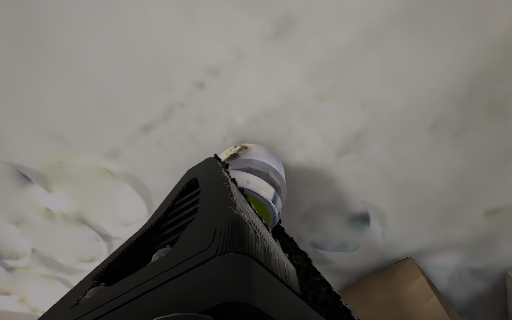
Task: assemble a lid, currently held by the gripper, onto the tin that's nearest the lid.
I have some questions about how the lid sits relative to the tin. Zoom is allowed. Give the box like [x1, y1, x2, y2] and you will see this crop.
[140, 100, 290, 250]
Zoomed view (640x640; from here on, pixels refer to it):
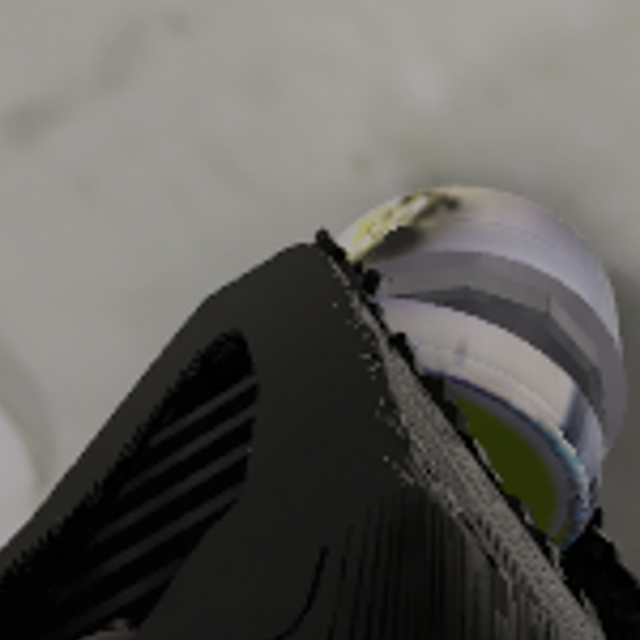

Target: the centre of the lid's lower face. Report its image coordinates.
(405, 429)

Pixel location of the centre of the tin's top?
(455, 421)

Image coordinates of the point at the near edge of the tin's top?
(470, 287)

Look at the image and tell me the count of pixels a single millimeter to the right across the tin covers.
8.7

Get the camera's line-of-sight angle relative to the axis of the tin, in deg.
35°

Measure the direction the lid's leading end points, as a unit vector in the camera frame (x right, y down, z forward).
[0.15, -0.67, 0.72]

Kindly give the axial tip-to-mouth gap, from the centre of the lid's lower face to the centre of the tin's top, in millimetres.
9.1 mm

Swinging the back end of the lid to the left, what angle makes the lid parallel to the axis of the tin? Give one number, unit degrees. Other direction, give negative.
-6

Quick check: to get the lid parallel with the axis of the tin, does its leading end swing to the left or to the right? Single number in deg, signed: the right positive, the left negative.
-6

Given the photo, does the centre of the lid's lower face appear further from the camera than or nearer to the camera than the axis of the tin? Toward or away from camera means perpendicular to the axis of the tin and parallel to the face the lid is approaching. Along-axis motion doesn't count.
Nearer

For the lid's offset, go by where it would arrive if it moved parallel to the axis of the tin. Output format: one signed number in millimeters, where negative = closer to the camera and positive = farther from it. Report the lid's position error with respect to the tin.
-4.7

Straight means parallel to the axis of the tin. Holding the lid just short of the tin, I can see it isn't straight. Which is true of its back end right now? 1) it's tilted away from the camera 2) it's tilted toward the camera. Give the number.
1

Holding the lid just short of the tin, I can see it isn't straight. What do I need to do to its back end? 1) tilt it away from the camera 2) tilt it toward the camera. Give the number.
2

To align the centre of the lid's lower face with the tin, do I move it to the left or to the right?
Right
